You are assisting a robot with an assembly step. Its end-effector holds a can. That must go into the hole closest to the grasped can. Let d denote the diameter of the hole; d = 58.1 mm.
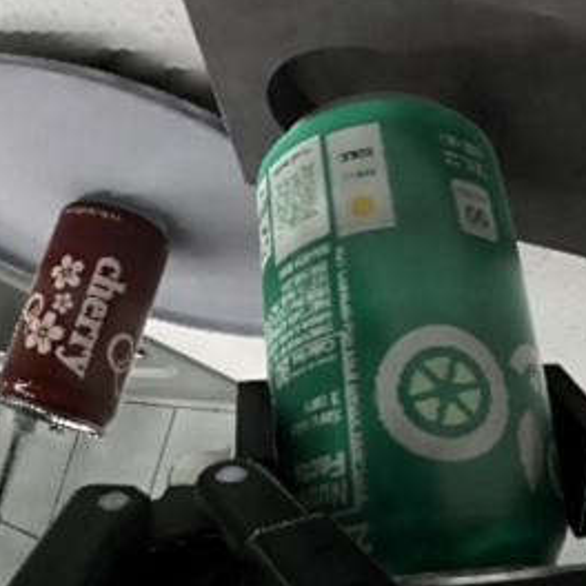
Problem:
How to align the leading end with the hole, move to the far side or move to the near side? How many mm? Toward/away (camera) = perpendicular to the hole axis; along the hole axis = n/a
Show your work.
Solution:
Leading end at (373, 153), hole at (379, 122)
Gap along the axis ≈ 9.5 mm
Pushed straight in, it lands at (381, 122)
Its miss has a component of 0.6 px to the near side
Scale that way ≈ 2.16 px/mm
Offset = 0.6 / 2.16 = 0.3 mm
Answer: far side, 0.3 mm
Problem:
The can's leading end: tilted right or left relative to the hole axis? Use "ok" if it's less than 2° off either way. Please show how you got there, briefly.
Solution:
Leading end at (373, 153)
50 mm back along its center line: (400, 341)
If it were straight, that would be at (322, 344)
The difference has a component of 73.1 px right
At about 4.61 px/mm, that's 73.1 / 4.61 = 15.9 mm
Its back end leans asin(15.9 / 50) = 19° that way, so its leading end points left
Answer: left
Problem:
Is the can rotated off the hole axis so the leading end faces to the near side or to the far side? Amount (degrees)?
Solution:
far side, 9°
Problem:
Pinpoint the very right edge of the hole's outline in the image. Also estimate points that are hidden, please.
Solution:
(491, 154)
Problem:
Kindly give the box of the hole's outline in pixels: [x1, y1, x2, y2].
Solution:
[267, 46, 495, 183]
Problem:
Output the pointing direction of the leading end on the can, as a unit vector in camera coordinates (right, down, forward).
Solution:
[-0.03, -0.93, 0.37]
